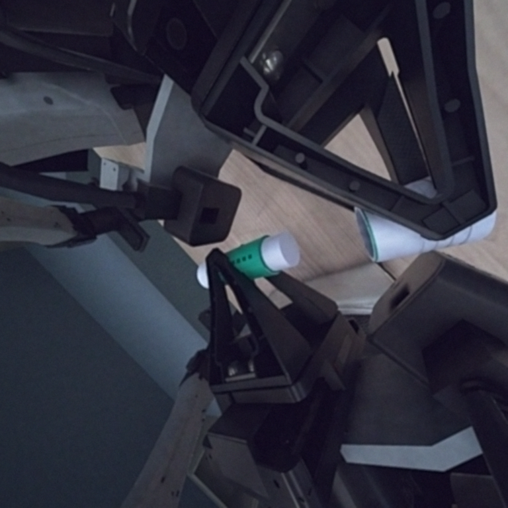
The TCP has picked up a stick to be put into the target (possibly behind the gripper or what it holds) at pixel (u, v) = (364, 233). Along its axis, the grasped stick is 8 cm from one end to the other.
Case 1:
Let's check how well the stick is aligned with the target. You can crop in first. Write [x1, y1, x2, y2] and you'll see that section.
[160, 130, 420, 390]
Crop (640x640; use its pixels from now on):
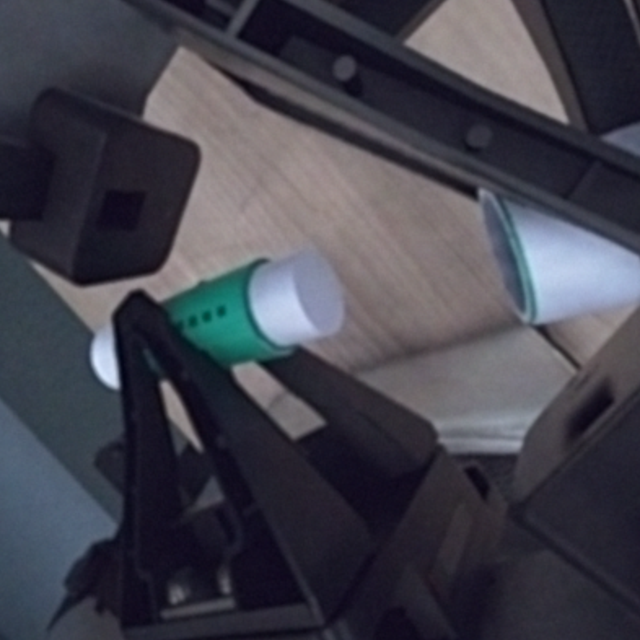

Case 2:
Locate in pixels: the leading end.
[319, 290]

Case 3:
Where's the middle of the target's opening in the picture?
[502, 252]

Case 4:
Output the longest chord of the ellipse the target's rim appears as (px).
131 px

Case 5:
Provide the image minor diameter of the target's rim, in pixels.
21 px

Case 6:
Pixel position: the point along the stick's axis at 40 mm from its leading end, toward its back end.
[199, 330]

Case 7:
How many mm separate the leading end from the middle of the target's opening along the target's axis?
33.2 mm

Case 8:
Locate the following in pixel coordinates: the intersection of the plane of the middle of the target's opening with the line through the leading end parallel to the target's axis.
[489, 239]

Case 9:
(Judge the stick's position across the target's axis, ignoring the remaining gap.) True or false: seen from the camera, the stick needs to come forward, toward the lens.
True

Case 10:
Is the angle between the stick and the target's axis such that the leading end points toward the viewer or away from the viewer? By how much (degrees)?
toward, 15 degrees

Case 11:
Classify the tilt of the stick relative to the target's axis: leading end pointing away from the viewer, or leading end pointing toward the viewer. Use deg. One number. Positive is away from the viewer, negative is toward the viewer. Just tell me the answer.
-15
